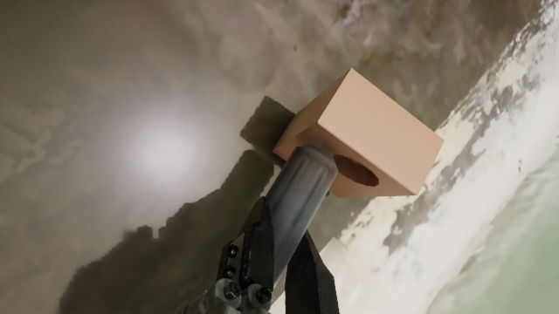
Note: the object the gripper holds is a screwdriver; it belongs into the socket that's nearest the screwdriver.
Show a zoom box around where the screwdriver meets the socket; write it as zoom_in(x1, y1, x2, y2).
zoom_in(170, 70, 390, 290)
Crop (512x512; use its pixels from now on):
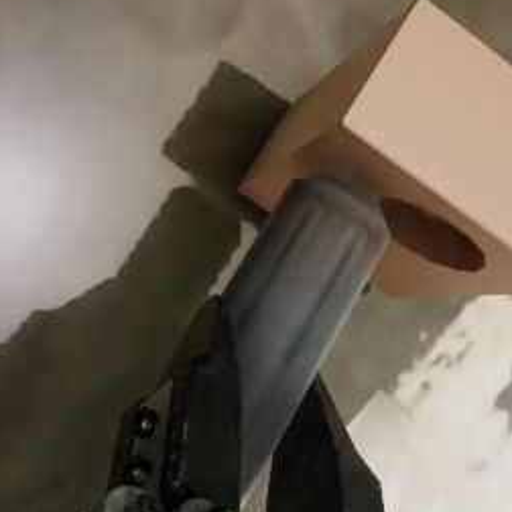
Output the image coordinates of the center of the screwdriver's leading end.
[347, 197]
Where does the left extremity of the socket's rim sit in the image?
[364, 201]
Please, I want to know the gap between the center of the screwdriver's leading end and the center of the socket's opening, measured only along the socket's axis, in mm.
2.6
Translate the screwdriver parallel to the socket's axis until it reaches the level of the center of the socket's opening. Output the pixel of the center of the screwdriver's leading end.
[353, 188]
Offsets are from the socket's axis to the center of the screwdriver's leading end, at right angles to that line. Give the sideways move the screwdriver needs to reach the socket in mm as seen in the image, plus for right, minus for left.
+19.9 mm
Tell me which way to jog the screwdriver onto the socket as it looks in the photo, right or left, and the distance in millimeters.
Right, 19.9 millimeters
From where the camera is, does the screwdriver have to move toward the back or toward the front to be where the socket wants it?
back
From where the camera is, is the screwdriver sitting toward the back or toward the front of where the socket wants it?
front
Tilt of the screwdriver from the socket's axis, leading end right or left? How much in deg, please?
0°
